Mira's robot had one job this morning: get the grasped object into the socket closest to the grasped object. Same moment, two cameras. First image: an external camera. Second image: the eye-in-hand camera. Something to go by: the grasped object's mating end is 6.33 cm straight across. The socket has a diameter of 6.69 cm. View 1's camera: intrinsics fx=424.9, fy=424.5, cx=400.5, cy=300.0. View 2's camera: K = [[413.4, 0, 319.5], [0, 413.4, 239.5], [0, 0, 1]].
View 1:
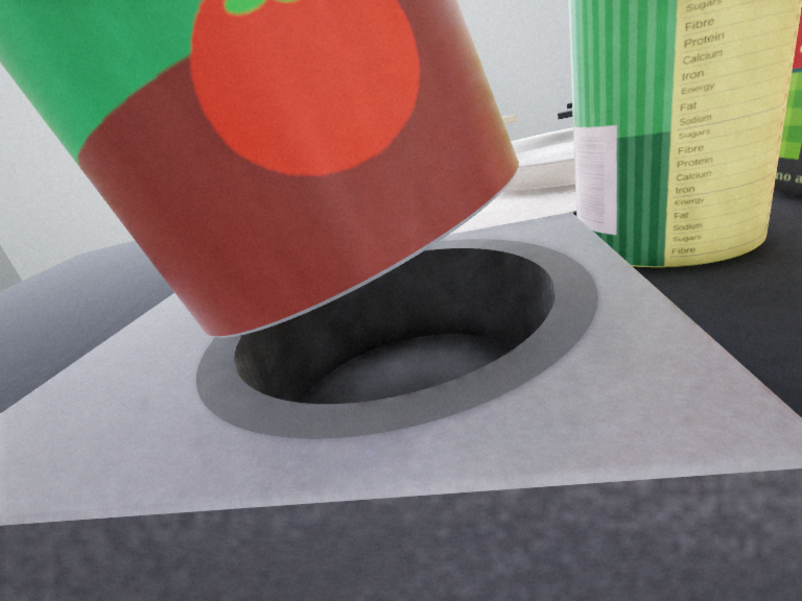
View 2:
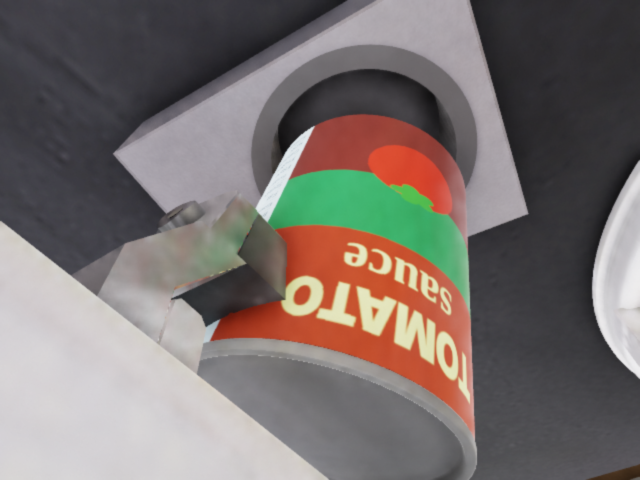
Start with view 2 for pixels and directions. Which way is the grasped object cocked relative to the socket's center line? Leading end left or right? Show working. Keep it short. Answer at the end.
Leading end at [367, 200]
50 mm back along its center line: [338, 320]
If it were straight, that would be at [383, 308]
The difference has a component of 47.4 px left
At about 4.02 px/mm, that's 47.4 / 4.02 = 11.8 mm
Its rear end leans asin(11.8 / 50) = 14° that way, so its leading end points right
Answer: right
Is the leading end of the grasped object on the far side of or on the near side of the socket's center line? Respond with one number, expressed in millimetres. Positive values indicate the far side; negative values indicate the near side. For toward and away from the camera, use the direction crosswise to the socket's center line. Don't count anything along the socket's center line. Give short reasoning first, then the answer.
View 2: leading end at [367, 200], socket at [362, 165]
View 1: leading end at [358, 237], socket at [390, 303]
Let g be the gap along the axis, d the offset away from view 2's camera, and s the offset to the right in view 2
s ≈ -0.5 mm
In view 2 it looks 12.1 mm out along the axis: 0.45 g + 0.89 d = 12.1
In view 1 it looks 13.6 mm out along the axis: 0.92 g - 0.34 d - 0.19 s = 13.6
Solving: g = 16.6 mm, d = 5.2 mm
Answer: 5.2
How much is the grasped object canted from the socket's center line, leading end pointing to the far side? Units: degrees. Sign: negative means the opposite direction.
-4
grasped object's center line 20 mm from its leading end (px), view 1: [303, 137]
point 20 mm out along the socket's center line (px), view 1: [367, 212]
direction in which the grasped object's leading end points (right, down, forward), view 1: [0.45, 0.83, 0.34]
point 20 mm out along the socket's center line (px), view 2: [367, 192]
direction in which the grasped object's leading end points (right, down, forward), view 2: [0.23, -0.67, 0.70]
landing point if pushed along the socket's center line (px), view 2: [363, 177]
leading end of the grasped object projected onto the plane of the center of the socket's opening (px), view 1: [378, 314]
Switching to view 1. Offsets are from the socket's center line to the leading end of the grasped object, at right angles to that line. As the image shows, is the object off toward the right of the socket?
No
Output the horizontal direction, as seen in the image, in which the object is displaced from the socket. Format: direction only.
left
